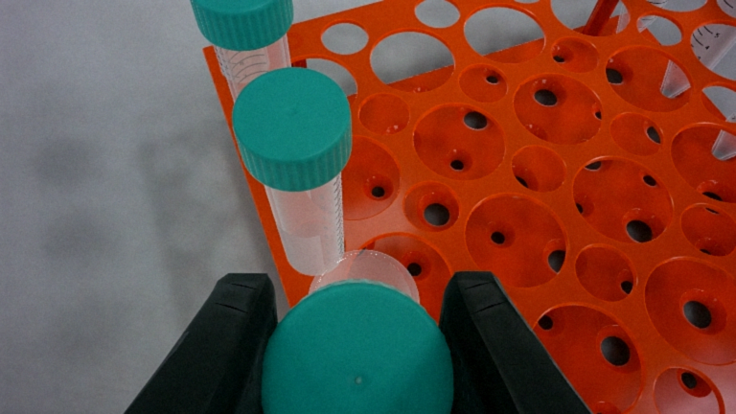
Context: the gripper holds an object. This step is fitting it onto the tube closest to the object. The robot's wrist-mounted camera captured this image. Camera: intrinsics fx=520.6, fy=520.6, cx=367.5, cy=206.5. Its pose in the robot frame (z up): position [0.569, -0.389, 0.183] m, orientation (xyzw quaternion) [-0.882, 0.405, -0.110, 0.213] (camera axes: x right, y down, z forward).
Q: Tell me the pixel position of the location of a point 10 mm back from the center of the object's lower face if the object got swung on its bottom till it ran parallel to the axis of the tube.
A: [358, 346]
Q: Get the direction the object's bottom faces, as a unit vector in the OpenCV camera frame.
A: [-0.01, 0.12, 0.99]
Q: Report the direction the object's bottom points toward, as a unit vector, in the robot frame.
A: [0.28, 0.22, -0.94]
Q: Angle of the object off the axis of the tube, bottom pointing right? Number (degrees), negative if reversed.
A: 1
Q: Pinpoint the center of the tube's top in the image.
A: [363, 301]
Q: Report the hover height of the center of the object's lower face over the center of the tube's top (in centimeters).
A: 0.8 cm
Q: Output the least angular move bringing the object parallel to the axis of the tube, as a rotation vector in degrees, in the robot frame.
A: [-13, 16, 0]
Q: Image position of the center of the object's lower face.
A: [358, 364]
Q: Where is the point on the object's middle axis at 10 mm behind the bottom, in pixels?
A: [357, 381]
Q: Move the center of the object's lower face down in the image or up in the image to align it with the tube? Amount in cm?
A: Up, 1.1 cm
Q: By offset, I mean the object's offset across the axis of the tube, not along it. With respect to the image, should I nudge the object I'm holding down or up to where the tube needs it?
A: up
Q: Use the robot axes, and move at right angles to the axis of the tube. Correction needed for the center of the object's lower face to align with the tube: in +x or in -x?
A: +x
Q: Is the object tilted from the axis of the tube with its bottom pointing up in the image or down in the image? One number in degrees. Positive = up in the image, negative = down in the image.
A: 21
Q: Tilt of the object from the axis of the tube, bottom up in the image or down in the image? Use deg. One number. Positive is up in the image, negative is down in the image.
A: 21
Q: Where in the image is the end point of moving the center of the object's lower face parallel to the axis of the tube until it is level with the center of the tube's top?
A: [357, 375]
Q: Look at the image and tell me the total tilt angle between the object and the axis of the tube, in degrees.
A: 21°
